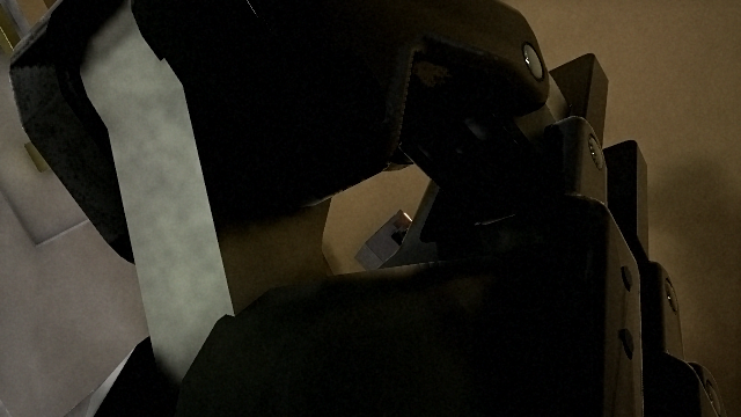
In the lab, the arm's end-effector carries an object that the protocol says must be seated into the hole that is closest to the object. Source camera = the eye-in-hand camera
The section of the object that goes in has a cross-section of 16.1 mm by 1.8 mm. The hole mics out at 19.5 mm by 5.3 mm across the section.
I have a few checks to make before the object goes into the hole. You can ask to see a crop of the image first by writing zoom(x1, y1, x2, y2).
zoom(350, 170, 470, 290)
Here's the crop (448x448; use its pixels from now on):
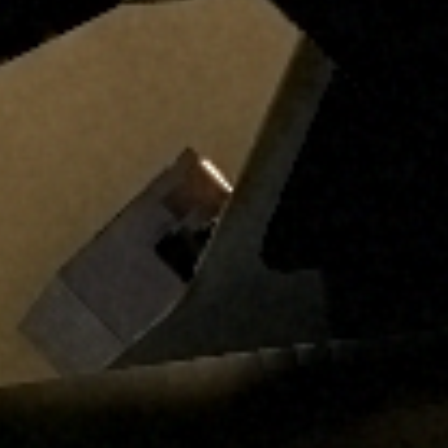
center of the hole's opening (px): (220, 290)
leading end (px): (204, 243)
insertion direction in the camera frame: [-0.12, 0.20, 0.97]
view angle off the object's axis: 13 degrees
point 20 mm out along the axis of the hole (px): (251, 265)
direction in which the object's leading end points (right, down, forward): [-0.12, 0.18, 0.98]
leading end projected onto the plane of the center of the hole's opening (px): (202, 246)

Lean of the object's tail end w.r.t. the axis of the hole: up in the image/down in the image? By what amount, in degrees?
Unclear from this view: probably between 28 degrees up and 7 degrees down. A closer look or another angle would help.

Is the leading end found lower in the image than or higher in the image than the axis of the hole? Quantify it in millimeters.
5.5 mm higher

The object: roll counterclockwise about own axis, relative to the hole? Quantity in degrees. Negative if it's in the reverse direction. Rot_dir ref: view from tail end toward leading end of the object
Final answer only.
+1

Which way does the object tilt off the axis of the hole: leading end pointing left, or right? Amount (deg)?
Unclear from this view: somewhere between 17 degrees left and 18 degrees right. I'd look again from closer, or from another side.
